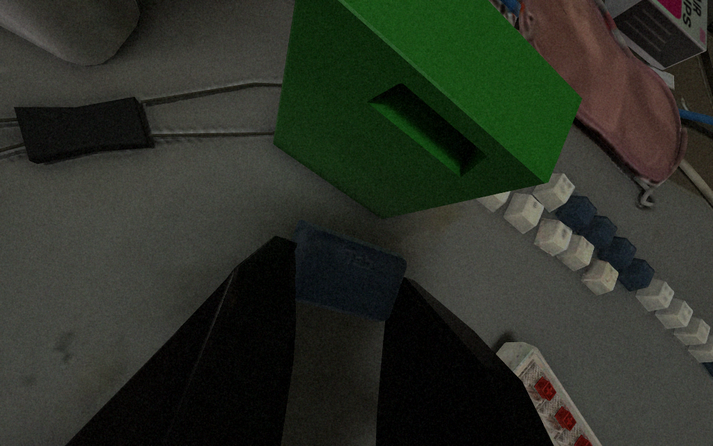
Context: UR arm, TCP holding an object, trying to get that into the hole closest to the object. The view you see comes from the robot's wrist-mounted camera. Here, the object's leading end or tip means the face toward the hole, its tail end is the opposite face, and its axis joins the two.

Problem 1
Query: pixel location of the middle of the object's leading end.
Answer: (359, 240)
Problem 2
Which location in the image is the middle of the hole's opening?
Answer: (429, 132)
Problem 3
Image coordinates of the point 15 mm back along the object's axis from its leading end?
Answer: (337, 302)
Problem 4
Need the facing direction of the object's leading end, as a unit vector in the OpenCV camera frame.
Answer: [0.33, -0.94, 0.02]
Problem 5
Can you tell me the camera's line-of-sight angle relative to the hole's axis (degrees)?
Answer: 54°
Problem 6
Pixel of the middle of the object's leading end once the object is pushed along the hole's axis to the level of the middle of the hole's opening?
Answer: (415, 142)
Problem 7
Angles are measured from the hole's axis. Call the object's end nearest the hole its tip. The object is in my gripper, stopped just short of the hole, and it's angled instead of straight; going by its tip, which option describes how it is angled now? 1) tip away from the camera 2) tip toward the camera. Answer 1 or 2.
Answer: 2
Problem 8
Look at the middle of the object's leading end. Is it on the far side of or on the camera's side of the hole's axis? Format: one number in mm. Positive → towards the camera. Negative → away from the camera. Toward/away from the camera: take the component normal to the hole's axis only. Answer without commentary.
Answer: -6
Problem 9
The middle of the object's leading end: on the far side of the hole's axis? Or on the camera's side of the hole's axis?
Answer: far side
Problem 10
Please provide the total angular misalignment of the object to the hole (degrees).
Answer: 17°
